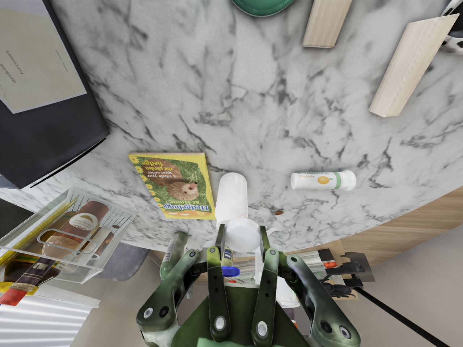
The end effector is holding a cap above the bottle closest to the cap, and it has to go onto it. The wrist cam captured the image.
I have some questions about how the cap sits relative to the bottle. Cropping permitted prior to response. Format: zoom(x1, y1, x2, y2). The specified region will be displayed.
zoom(200, 190, 300, 290)
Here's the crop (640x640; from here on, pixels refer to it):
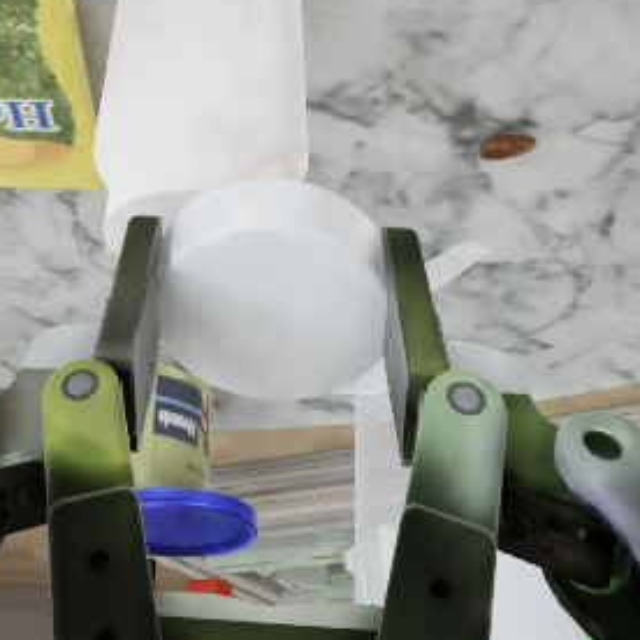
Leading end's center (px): x=272, y=266
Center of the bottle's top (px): x=195, y=240
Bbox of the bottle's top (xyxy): [103, 190, 288, 284]
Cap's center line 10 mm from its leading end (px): x=272, y=307
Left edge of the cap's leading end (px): x=159, y=259
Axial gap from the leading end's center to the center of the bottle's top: 10 mm
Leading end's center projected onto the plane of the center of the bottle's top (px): x=272, y=223

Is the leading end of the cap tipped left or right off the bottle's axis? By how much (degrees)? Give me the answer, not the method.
Right, 1°

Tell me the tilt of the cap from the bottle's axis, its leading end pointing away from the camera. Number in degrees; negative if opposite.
17

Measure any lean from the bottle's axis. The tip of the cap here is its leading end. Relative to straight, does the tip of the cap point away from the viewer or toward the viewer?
away

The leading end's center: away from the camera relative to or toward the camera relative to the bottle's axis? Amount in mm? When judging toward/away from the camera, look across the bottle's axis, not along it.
Toward, 9 mm

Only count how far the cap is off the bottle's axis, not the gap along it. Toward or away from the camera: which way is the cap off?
Toward the camera
